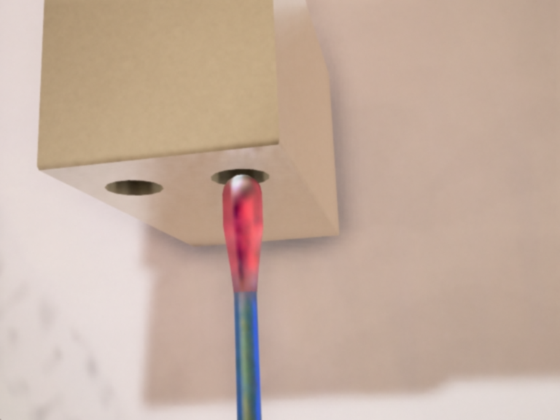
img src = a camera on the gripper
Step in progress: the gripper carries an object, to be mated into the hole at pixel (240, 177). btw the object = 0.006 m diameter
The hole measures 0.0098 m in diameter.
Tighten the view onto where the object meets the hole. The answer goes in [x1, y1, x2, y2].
[90, 90, 380, 380]
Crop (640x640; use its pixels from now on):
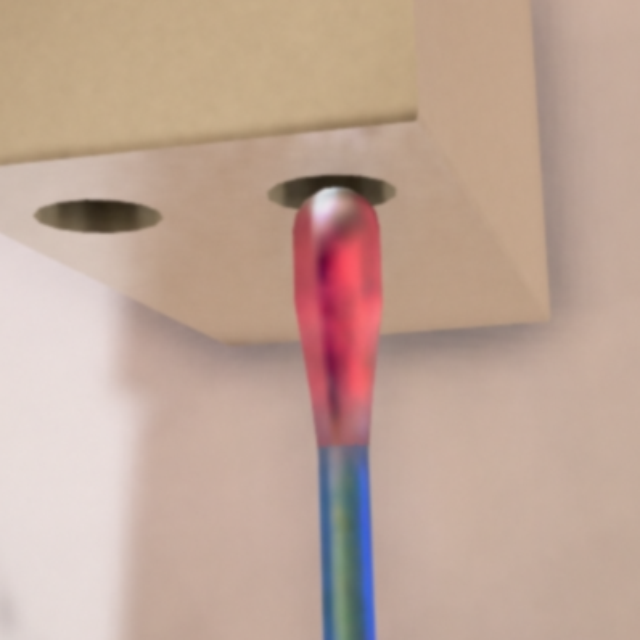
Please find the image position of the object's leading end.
(335, 188)
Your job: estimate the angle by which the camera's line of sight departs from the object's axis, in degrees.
74 degrees
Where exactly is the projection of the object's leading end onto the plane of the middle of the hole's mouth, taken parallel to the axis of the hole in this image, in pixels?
(334, 159)
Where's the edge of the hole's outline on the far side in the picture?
(332, 211)
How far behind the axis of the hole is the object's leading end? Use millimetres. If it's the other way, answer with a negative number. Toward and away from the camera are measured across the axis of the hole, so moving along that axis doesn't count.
-8.4
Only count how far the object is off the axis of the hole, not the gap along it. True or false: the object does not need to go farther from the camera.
False
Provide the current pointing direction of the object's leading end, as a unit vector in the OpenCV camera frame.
[-0.04, -0.98, 0.22]
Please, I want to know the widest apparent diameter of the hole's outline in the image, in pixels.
129 px
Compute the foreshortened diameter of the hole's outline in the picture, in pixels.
37 px
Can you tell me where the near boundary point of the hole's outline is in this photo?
(331, 174)
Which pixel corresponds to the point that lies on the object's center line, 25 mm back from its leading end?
(347, 560)
